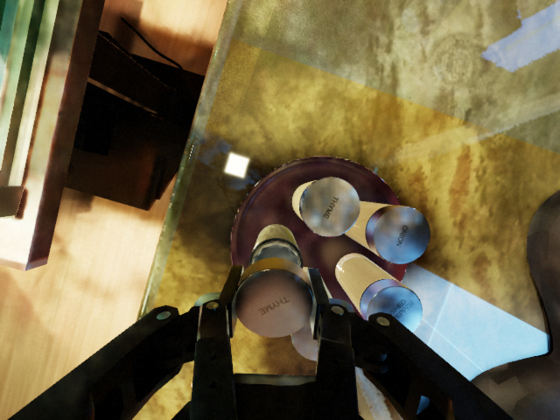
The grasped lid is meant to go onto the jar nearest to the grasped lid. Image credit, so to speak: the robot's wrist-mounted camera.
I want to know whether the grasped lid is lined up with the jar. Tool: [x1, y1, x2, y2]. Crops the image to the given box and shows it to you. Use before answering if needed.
[230, 210, 360, 340]
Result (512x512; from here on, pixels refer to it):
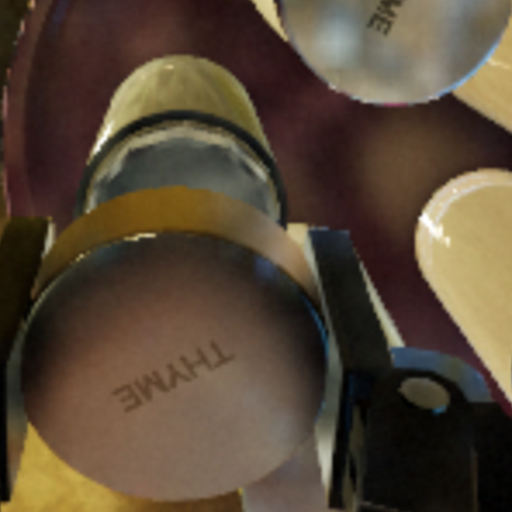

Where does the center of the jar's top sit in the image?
(181, 234)

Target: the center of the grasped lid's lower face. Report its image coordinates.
(175, 317)

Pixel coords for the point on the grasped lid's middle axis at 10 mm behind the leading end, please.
(173, 359)

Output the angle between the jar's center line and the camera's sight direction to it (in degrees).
19.7

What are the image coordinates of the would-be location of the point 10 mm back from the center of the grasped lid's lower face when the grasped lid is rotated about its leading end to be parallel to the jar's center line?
(175, 349)

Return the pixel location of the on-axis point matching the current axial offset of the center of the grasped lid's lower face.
(182, 317)

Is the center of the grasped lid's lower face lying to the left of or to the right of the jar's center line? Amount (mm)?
1.0 mm left

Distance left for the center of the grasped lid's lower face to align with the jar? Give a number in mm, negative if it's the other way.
-1.0

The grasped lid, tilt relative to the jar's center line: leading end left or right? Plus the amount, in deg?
1.3° right

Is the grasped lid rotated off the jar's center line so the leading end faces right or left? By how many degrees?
1.3° right

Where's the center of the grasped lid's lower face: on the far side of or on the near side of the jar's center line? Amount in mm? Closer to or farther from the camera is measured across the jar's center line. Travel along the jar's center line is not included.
0.1 mm to the near side

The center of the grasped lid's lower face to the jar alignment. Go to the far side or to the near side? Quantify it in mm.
0.1 mm to the far side

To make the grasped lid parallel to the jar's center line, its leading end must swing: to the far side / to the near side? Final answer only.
Far side

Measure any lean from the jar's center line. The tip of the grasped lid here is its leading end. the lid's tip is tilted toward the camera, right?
yes
